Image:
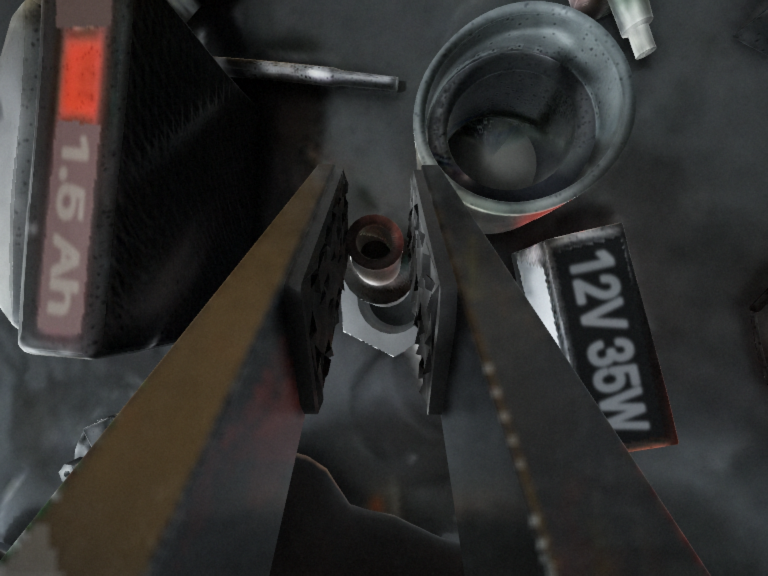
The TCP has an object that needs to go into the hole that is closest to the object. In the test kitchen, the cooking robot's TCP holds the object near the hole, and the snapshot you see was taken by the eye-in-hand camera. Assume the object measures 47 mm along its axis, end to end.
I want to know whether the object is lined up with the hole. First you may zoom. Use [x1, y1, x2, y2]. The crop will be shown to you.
[220, 160, 420, 360]
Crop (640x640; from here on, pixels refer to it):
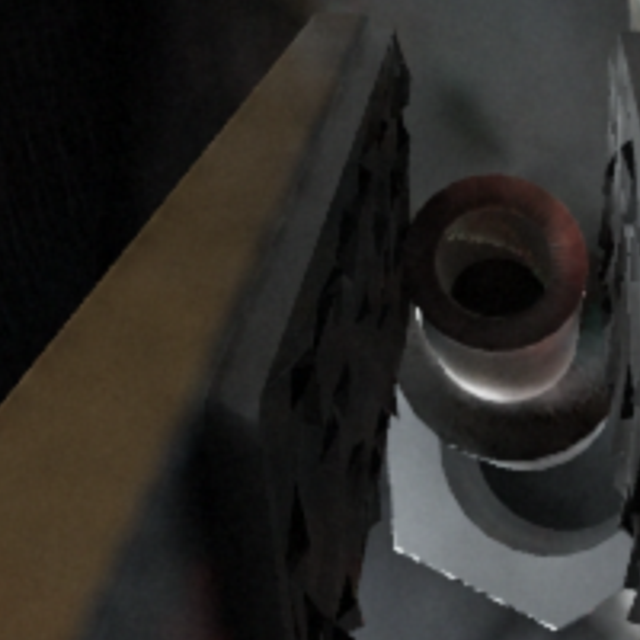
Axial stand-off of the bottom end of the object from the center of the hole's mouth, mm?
Can't tell exactly when looking along the axis: about 0 to 10 mm. A side view would help.
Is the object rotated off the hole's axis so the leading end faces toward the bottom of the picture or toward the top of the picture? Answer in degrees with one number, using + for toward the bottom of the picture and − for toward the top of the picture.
+8
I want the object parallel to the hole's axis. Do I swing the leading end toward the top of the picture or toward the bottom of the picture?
up
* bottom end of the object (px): (525, 379)
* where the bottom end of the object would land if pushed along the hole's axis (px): (528, 380)
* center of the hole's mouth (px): (546, 446)
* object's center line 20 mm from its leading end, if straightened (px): (504, 373)
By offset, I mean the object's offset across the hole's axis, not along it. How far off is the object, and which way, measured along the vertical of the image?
7.3 mm toward the top
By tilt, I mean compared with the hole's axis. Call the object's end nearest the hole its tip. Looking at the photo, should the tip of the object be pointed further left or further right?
It should be pointed further right.
